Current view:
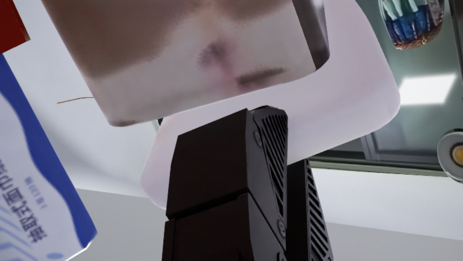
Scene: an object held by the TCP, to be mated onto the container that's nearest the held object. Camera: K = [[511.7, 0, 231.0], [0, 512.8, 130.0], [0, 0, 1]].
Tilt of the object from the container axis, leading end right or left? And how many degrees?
8 deg left
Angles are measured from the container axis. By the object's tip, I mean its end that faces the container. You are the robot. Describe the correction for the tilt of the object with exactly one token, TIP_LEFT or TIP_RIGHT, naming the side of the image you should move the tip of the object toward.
TIP_RIGHT
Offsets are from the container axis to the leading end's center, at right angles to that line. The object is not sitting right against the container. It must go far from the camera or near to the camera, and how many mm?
Far from the camera, by 7 mm.
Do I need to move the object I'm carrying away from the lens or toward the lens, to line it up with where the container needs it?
I need to move it away from the lens.
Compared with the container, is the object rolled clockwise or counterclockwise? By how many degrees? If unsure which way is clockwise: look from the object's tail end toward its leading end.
3 deg clockwise
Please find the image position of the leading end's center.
(242, 65)
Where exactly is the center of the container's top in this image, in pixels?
(232, 45)
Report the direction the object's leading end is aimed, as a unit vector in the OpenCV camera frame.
[-0.46, -0.79, -0.41]
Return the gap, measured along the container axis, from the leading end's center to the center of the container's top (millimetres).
10
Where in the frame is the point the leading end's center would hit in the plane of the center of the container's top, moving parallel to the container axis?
(236, 48)
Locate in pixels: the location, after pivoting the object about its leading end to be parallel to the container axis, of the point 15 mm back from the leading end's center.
(251, 89)
